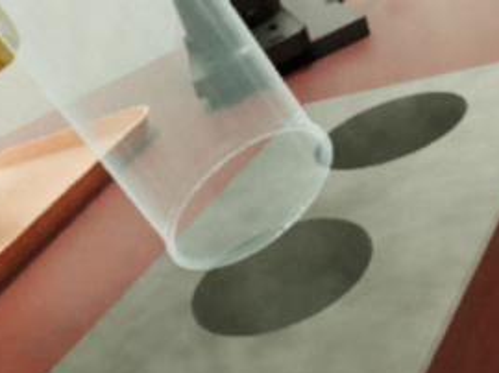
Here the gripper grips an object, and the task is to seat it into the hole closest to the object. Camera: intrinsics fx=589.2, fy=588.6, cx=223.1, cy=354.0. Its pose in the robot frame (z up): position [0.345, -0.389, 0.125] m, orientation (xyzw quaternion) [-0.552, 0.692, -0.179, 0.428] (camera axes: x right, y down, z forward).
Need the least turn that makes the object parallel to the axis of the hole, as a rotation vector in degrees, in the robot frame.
[11, 8, 0]

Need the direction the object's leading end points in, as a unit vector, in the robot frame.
[0.14, -0.19, -0.97]

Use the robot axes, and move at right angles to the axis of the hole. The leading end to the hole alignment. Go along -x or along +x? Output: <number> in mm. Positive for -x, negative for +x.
0.1

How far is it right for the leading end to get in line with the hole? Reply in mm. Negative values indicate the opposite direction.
-0.2

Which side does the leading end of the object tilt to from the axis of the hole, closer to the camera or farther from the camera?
Farther

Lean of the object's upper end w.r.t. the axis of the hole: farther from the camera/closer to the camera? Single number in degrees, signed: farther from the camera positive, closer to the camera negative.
-7

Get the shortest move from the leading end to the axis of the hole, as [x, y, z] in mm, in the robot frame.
[-0.1, 0.2, 0.0]

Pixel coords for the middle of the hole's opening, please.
x=277, y=272

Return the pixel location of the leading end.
x=246, y=196

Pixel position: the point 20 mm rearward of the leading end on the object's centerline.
x=172, y=97

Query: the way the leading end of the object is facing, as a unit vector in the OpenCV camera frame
[0.56, 0.55, 0.62]

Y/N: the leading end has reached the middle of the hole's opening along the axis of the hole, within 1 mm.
No

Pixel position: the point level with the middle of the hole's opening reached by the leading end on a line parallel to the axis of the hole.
x=278, y=271
